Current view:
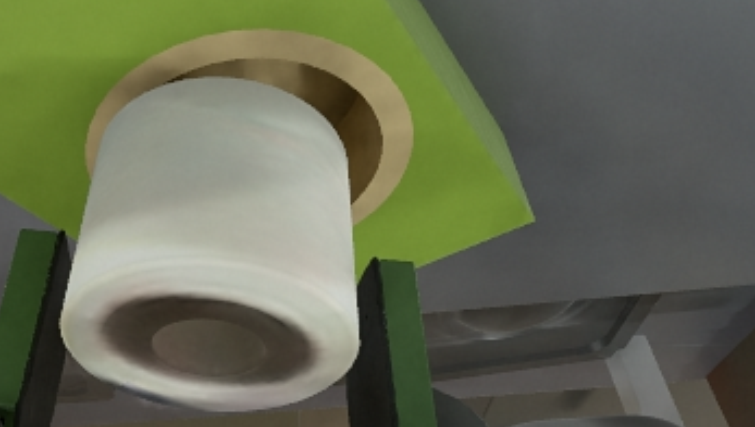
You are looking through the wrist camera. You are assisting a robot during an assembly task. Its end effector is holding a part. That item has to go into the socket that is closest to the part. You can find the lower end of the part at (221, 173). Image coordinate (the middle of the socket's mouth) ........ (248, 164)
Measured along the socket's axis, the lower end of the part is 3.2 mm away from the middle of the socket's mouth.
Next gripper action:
Tilt the part's back end 5 degrees to the right, pivoting on its leading end. Shift the part 6.4 mm to the right. Then slide it straight in.
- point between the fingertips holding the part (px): (215, 261)
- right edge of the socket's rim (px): (382, 154)
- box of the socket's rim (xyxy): [115, 58, 381, 242]
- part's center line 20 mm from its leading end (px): (216, 241)
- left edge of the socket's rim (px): (117, 173)
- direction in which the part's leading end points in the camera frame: [0.07, -0.80, 0.60]
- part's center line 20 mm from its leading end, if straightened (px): (225, 242)
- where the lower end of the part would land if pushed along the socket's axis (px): (221, 163)
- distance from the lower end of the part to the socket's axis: 6.5 mm
